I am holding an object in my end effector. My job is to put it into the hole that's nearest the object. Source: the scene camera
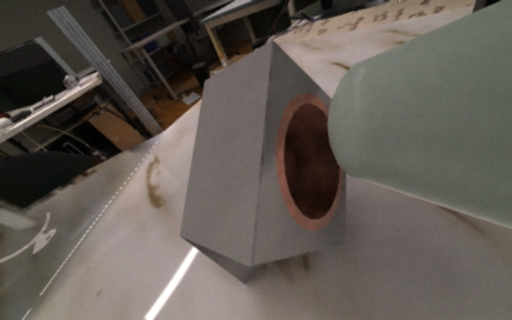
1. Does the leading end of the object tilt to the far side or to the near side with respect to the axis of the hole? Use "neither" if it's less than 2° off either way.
near side

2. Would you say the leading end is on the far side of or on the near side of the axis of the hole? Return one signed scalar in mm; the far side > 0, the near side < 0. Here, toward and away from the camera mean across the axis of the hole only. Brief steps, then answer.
Leading end at (327, 124), hole at (317, 160)
Gap along the axis ≈ 8.2 mm
Pushed straight in, it lands at (305, 128)
Its miss has a component of 7.9 px to the near side
Scale that way ≈ 1.28 px/mm
Offset = 7.9 / 1.28 = 6.2 mm
Final answer: -6.2

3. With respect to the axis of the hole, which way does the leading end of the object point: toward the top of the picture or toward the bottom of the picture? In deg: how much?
up, 7°
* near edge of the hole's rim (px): (284, 169)
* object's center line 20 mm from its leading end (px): (400, 120)
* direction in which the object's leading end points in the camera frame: [-0.90, -0.03, 0.43]
